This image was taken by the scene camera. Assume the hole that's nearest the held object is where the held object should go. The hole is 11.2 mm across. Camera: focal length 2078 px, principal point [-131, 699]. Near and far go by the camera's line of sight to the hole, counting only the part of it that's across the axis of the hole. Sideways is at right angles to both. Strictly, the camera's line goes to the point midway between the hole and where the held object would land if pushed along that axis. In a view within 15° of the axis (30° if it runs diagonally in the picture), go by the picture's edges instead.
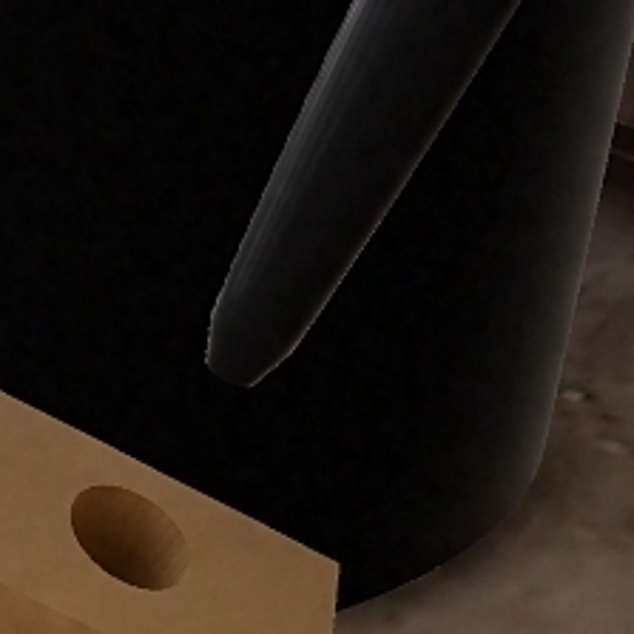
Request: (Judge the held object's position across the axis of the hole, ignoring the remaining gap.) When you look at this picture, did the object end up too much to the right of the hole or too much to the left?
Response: left
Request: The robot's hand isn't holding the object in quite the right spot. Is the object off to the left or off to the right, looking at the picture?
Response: It's off to the left.
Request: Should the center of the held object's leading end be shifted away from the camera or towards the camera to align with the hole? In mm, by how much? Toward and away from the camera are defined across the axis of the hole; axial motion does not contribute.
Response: 2 mm towards
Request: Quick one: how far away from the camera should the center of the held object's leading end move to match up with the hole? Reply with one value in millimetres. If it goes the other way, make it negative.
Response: -2
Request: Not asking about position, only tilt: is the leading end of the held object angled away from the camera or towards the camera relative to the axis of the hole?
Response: Towards
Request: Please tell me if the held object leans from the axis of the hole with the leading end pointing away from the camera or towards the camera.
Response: Towards
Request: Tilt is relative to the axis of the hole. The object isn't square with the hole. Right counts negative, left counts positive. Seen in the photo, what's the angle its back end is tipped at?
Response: 7.5°
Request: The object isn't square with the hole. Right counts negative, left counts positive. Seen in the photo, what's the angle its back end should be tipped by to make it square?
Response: -7.5°
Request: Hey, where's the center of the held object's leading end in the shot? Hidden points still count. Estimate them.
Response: [230, 371]
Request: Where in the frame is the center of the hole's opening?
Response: [130, 536]
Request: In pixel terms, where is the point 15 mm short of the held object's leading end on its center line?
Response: [323, 203]
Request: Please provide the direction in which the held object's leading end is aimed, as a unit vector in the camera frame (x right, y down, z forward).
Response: [-0.36, 0.73, 0.58]
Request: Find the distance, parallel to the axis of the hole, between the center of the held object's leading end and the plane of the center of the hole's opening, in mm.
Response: 17 mm
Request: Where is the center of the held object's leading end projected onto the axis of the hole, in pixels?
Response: [237, 396]
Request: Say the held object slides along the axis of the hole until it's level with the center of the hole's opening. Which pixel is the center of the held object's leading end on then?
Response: [124, 512]
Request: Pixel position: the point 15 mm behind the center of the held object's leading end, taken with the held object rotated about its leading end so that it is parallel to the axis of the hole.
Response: [336, 228]
